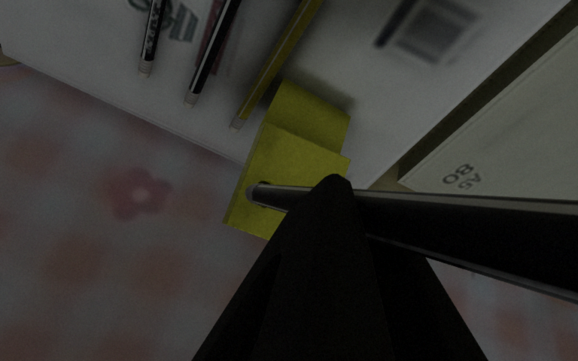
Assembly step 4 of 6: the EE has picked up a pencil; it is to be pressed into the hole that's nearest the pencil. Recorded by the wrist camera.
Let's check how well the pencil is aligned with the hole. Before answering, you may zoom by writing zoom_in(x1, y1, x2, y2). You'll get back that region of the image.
zoom_in(190, 130, 310, 250)
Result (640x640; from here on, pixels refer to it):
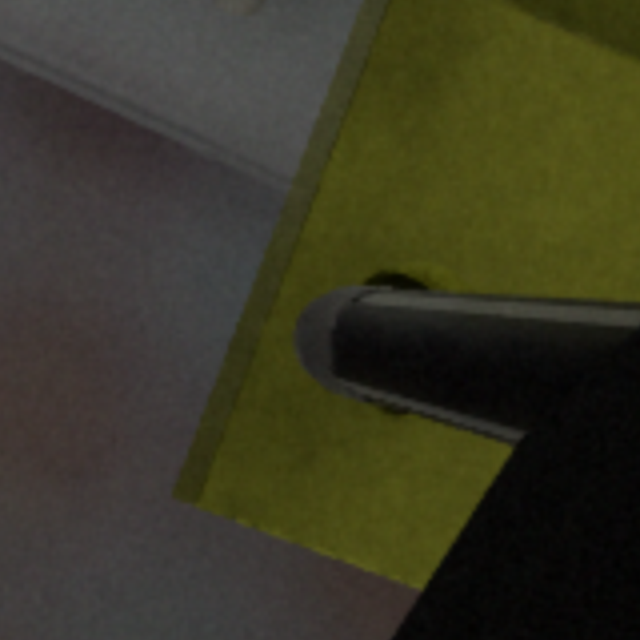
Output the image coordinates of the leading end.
(338, 338)
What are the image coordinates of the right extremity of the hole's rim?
(493, 341)
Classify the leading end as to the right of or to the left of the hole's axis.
Left
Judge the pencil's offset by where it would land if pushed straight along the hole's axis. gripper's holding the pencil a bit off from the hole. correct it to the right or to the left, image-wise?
to the right
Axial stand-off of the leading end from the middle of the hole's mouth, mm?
Unclear from nearly end-on: probably 0 to 16 mm. A look from the side would help.
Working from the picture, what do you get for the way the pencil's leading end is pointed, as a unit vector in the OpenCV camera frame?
[-0.28, 0.00, 0.96]
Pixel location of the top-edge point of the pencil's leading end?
(339, 290)
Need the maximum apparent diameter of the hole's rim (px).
159 px
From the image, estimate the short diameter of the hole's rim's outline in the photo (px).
152 px
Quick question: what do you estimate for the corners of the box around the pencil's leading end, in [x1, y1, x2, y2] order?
[291, 291, 384, 385]
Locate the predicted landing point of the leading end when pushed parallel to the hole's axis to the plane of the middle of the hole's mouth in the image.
(307, 342)
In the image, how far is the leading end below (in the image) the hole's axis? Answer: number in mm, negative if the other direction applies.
0.2
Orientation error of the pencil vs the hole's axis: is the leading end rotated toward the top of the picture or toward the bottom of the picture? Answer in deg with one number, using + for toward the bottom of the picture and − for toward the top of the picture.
-3.5
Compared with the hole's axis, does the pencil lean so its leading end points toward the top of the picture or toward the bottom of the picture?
Up
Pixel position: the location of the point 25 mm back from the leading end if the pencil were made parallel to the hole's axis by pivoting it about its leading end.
(419, 326)
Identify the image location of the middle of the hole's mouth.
(417, 340)
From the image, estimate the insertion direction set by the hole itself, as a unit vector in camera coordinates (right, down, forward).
[-0.28, 0.06, 0.96]
